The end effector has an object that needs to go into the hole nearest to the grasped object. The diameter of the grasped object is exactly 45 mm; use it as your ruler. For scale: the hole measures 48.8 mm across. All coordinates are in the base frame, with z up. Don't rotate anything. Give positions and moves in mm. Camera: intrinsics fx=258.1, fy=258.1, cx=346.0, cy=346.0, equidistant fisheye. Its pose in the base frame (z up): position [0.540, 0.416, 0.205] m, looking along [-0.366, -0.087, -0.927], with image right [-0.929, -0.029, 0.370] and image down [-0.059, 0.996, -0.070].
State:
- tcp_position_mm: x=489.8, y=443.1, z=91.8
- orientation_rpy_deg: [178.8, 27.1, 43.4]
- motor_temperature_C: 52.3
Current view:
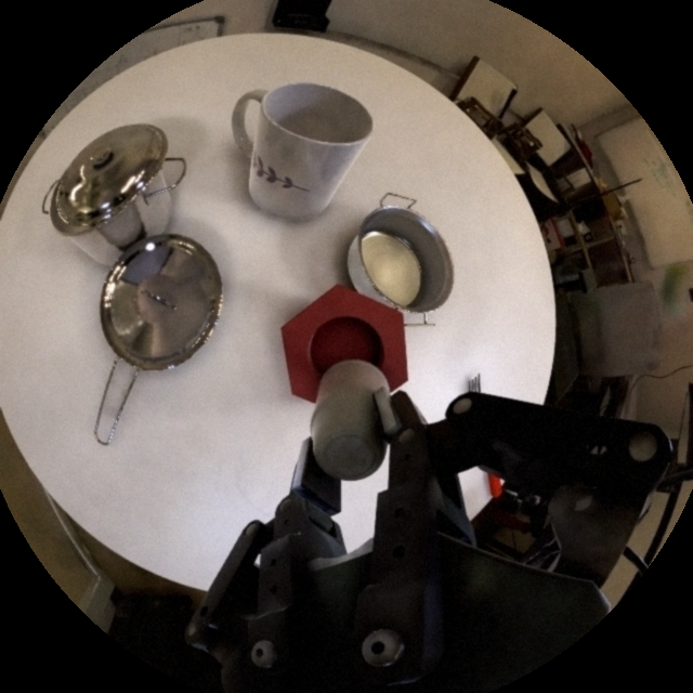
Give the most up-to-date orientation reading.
[178.8, 27.1, 43.4]
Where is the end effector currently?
x=489.8, y=443.1, z=91.8
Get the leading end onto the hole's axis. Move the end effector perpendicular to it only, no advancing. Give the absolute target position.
x=497.3, y=420.3, z=95.7
